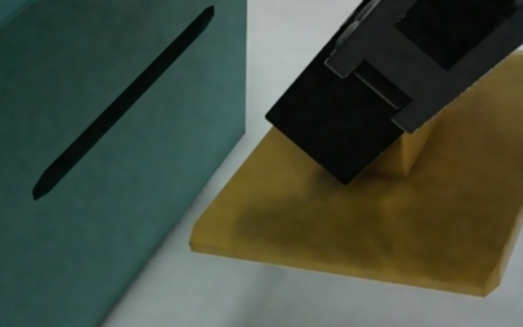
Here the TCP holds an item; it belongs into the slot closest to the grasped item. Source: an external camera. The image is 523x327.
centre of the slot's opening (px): (135, 90)
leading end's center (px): (271, 136)
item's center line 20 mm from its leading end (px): (374, 143)
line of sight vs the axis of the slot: 64°
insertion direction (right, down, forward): [-0.87, -0.28, 0.40]
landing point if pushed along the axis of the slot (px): (146, 106)
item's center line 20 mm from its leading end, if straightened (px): (375, 161)
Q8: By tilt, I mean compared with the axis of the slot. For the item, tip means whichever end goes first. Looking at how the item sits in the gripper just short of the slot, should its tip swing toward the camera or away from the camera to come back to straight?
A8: Its tip should swing 8° toward the camera.
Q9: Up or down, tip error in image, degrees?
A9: Down 9°
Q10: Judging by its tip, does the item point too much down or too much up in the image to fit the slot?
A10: down
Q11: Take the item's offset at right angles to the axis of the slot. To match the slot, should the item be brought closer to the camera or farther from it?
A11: Closer
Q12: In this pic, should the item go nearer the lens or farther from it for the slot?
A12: Nearer
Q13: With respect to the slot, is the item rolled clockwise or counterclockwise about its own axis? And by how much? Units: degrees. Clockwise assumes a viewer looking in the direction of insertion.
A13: 1° clockwise
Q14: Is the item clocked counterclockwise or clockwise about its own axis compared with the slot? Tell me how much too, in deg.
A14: 1° clockwise
